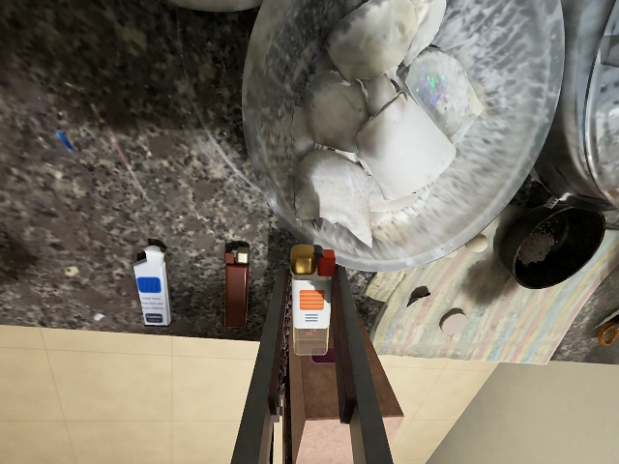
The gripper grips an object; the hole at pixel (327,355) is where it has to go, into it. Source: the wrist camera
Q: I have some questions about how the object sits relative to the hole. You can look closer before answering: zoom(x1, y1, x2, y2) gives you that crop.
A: zoom(190, 230, 400, 440)
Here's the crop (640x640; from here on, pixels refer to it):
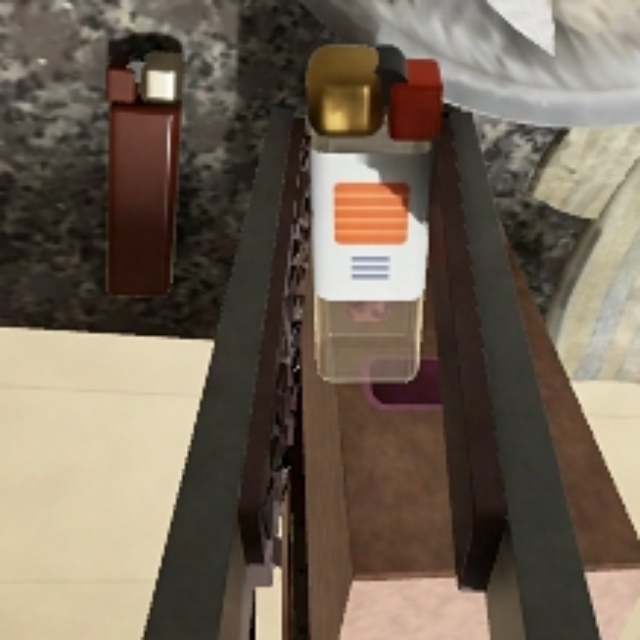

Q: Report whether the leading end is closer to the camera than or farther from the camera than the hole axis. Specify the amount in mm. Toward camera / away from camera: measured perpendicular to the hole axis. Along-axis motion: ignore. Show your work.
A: Leading end at (367, 364), hole at (417, 381)
Gap along the axis ≈ 15.5 mm
Pushed straight in, it lands at (356, 417)
Its miss has a component of 53.8 px closer to the camera
Scale that way ≈ 4.06 px/mm
Offset = 53.8 / 4.06 = 13.3 mm
=> Closer, 13.3 mm

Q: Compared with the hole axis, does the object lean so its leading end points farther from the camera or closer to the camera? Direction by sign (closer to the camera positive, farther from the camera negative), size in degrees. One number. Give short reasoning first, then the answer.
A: Leading end at (367, 364)
50 mm back along its center line: (371, 172)
If it were straight, that would be at (410, 154)
The difference has a component of 23.4 px closer to the camera
At about 3.36 px/mm, that's 23.4 / 3.36 = 7.0 mm
Its rear end leans asin(7.0 / 50) = 8° that way, so its leading end points farther from the camera
=> -8

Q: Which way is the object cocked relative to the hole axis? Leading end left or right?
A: Right

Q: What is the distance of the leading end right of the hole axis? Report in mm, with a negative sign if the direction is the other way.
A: -11.1

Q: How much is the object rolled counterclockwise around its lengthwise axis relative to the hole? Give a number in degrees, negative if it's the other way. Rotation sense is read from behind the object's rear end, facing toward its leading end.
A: -6

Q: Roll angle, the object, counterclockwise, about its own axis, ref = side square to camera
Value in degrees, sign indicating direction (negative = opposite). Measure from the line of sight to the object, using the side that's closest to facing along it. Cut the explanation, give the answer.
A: 2

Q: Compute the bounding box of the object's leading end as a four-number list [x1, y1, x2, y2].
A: [319, 343, 415, 386]

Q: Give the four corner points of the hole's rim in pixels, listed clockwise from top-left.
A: (367, 358), (457, 359), (470, 405), (373, 405)

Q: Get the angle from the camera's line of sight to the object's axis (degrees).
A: 34°

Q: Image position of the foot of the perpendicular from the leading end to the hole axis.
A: (430, 329)
